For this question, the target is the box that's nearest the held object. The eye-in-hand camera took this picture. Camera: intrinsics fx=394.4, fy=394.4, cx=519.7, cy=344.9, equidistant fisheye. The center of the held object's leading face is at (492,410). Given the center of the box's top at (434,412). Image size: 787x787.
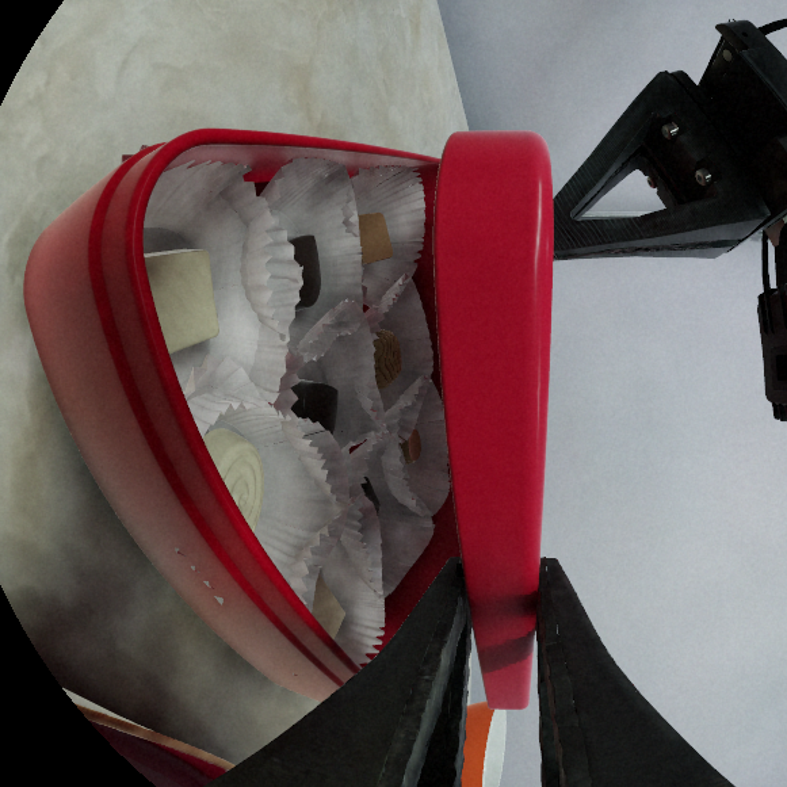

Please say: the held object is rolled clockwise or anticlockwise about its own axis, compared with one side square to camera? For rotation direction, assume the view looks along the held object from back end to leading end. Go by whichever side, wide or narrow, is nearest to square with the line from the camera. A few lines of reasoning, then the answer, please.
Across its leading end, its midline runs from (489,170) to (498,556)
Square to the camera, that would run from (496,205) to (493,616)
So it's rolled about 30° anticlockwise
=> Anticlockwise

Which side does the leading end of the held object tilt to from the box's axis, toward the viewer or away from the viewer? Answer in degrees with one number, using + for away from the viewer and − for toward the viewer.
-7

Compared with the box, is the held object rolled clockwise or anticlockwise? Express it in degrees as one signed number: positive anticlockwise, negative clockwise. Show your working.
Across its leading end, its midline runs from (489,170) to (498,556)
Matched to the box, that would run from (488,169) to (498,551)
So it's rolled about 2° clockwise
=> -2

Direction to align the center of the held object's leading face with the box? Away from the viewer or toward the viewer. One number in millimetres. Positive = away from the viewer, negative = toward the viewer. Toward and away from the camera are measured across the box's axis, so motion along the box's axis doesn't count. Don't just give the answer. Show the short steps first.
Leading end at (492,410), box at (434,412)
Gap along the axis ≈ 17.3 mm
Pushed straight on, it lands at (451,410)
Its miss has a component of 16.7 px away from the viewer
Scale that way ≈ 0.76 px/mm
Offset = 16.7 / 0.76 = 22.0 mm
=> -22.0

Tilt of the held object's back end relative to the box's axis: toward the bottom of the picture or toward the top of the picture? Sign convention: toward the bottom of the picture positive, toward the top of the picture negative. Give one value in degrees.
0

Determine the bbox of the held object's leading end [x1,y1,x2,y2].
[430, 106, 503, 719]

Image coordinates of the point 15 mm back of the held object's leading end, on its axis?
(529,411)

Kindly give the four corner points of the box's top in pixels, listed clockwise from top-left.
(114,123), (465,163), (494,454), (428,736)

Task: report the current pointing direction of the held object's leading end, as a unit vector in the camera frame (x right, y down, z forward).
[-1.00, -0.01, 0.00]

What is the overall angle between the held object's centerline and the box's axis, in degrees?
7 deg

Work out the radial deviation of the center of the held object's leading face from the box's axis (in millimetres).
21.8 mm
